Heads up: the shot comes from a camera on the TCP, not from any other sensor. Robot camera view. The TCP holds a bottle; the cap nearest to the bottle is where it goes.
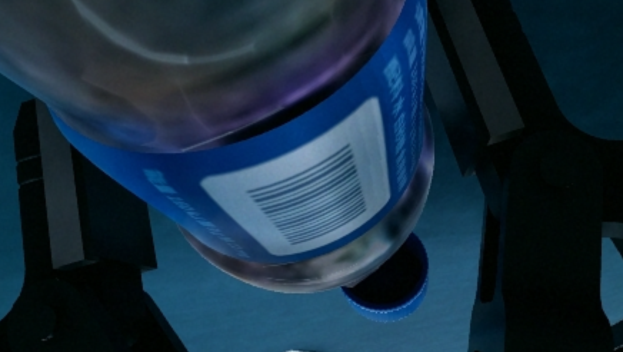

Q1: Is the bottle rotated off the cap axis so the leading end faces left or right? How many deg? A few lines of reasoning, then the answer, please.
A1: Leading end at (343, 247)
50 mm back along its center line: (306, 170)
If it were straight, that would be at (310, 165)
The difference has a component of 5.3 px left
At about 4.38 px/mm, that's 5.3 / 4.38 = 1.2 mm
Its back end leans asin(1.2 / 50) = 1° that way, so its leading end points right
So: 1° right
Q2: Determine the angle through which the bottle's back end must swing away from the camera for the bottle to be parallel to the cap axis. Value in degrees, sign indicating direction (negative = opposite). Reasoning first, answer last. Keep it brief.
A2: If it were straight, the bottle would be seen about 23° from end-on
It's seen about 22° from end-on
Its back end leans 23 - 22 = 1° toward the camera, so its leading end points away from the camera
So: 1
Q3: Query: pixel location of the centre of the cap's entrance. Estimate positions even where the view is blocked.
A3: (380, 263)
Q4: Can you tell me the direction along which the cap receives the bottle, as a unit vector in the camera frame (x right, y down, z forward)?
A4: [0.18, 0.52, 0.83]
